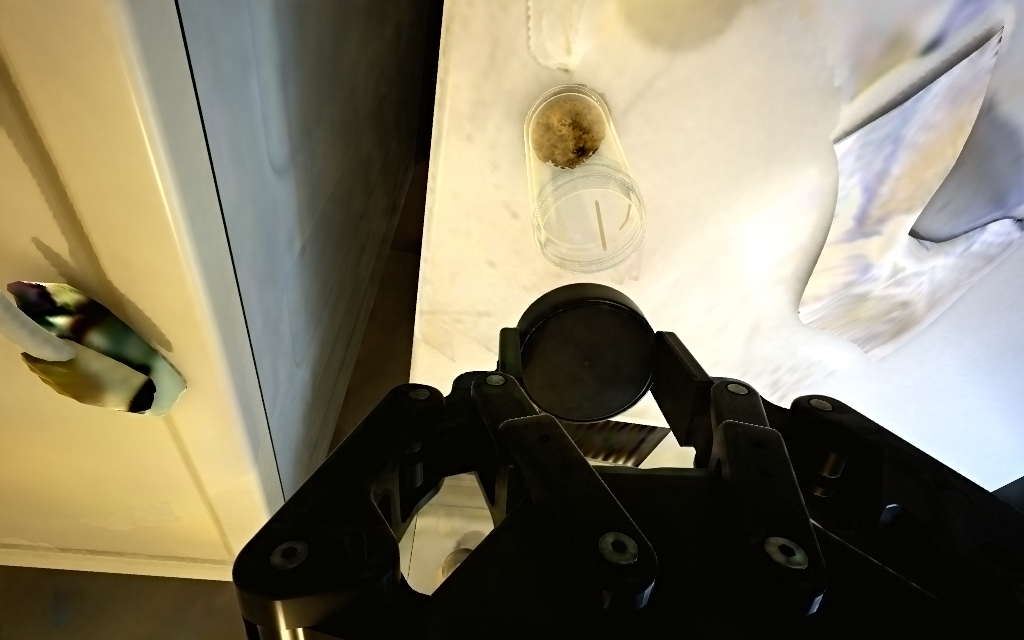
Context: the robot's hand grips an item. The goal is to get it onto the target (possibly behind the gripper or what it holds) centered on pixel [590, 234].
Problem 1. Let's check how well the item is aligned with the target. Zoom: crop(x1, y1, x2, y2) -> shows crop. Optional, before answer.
crop(390, 130, 750, 490)
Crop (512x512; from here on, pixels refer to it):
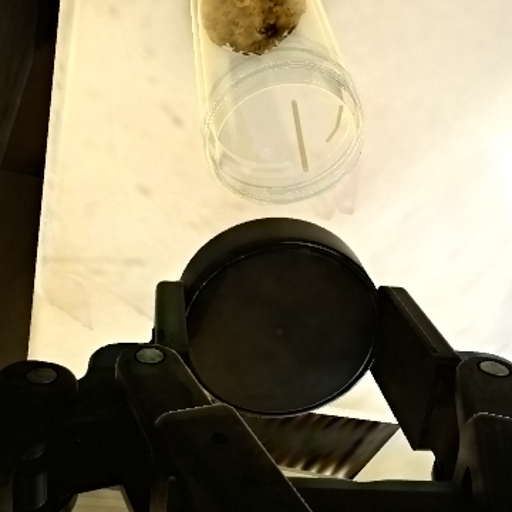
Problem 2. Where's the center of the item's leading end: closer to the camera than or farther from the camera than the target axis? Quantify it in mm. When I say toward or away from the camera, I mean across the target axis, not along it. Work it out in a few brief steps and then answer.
Leading end at (271,307), target at (285,148)
Gap along the axis ≈ 43.9 mm
Pushed straight on, it lands at (256,200)
Its miss has a component of 45.0 px farther from the camera
Scale that way ≈ 2.73 px/mm
Offset = 45.0 / 2.73 = 16.5 mm
Answer: 16.5 mm farther
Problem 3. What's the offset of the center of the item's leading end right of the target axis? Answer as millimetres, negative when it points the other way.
-10.8
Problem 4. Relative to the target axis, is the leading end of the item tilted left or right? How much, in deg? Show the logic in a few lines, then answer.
Leading end at (271,307)
10 mm back along its center line: (277,326)
If it were straight, that would be at (275,337)
The difference has a component of 3.5 px right
At about 4.11 px/mm, that's 3.5 / 4.11 = 0.9 mm
Its tail end leans asin(0.9 / 10) = 5° that way, so its leading end points left
Answer: 5° left
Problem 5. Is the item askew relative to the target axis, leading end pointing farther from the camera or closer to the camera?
farther
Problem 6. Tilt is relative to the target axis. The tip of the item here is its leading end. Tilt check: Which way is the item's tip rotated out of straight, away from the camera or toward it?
The tip is rotated 18° away from the camera.
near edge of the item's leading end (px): (252,218)
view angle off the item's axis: 30°
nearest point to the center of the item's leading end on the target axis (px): (307,254)
